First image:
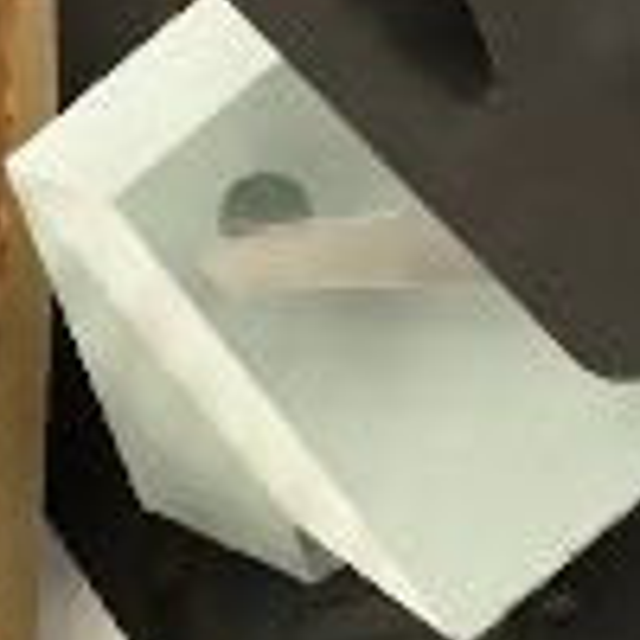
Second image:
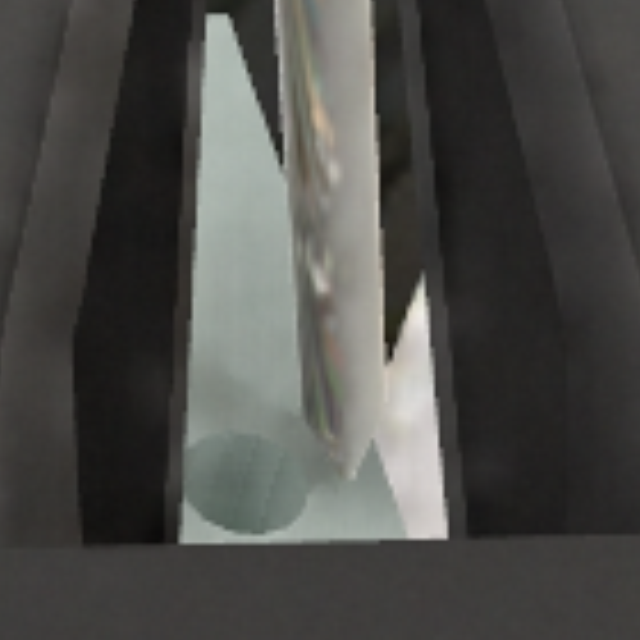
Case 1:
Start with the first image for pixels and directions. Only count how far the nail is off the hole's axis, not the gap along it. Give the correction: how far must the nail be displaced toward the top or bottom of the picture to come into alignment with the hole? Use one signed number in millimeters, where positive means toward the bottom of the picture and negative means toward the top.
-2.7 mm
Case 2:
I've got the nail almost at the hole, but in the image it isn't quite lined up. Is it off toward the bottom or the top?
bottom
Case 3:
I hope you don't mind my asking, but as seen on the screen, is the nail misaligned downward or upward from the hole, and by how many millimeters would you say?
Downward, 2.7 mm
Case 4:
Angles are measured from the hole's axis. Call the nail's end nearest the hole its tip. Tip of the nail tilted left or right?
Left
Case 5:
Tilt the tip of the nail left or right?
Right
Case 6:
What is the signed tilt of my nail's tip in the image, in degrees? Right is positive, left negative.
-12°
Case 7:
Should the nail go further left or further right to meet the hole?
right
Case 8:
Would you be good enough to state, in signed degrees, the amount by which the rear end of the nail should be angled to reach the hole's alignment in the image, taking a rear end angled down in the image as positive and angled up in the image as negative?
+6°
